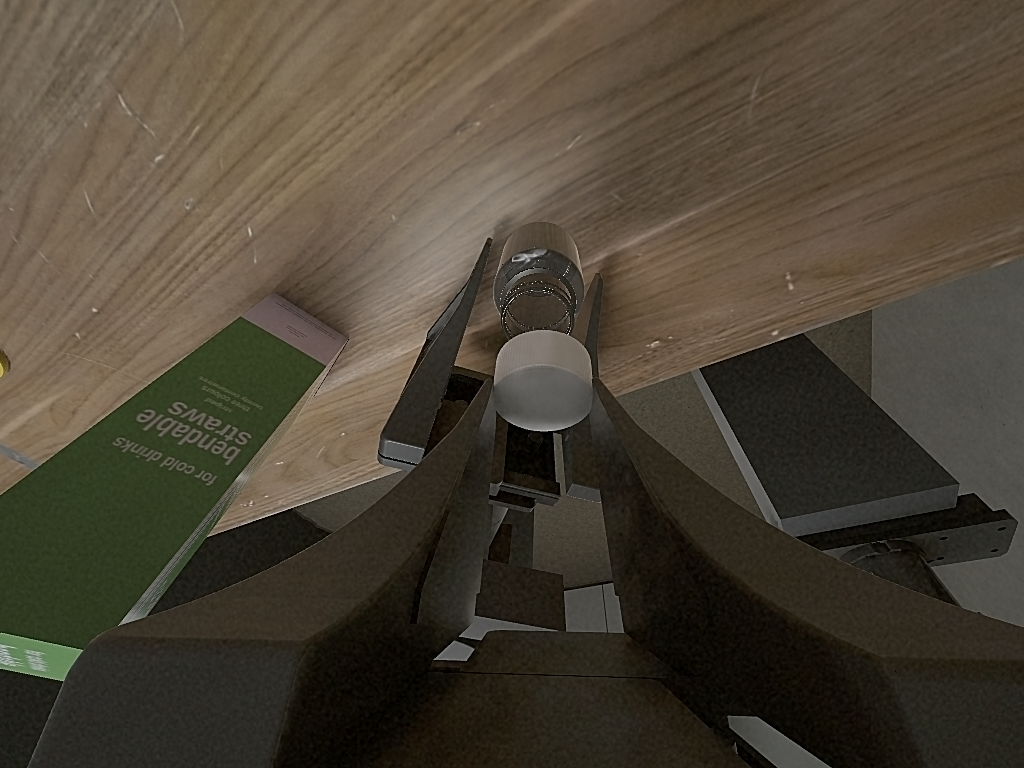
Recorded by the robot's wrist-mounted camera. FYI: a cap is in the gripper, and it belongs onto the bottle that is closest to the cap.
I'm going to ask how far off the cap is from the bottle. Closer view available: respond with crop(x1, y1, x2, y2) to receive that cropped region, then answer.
crop(430, 240, 620, 430)
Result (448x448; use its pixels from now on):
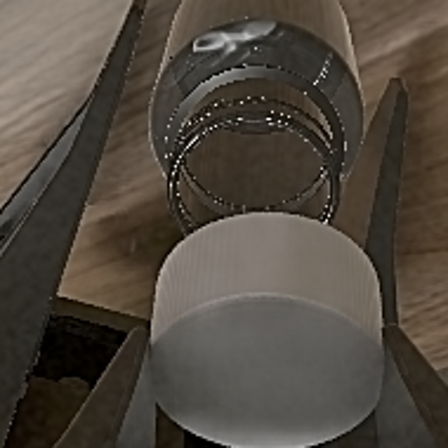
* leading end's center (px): (266, 298)
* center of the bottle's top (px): (252, 195)
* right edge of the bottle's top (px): (341, 196)
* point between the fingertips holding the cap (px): (257, 339)
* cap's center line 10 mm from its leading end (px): (265, 342)
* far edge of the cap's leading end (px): (264, 370)
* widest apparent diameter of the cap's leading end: 223 px
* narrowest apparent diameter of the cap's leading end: 158 px
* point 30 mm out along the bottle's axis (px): (249, 284)
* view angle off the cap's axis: 44°
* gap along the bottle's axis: 27.7 mm
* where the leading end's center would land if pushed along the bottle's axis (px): (267, 215)
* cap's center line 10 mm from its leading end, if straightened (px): (266, 334)

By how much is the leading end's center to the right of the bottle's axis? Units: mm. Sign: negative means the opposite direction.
3.0

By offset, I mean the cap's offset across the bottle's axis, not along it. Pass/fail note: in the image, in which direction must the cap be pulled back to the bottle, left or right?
Left

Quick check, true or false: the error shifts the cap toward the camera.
False

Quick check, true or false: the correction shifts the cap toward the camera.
True

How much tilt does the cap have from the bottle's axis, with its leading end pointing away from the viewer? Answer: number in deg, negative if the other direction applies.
-9

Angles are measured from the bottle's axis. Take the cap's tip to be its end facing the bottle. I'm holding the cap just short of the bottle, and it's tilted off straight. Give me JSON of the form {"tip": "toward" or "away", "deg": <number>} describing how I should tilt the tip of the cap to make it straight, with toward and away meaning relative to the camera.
{"tip": "away", "deg": 9}
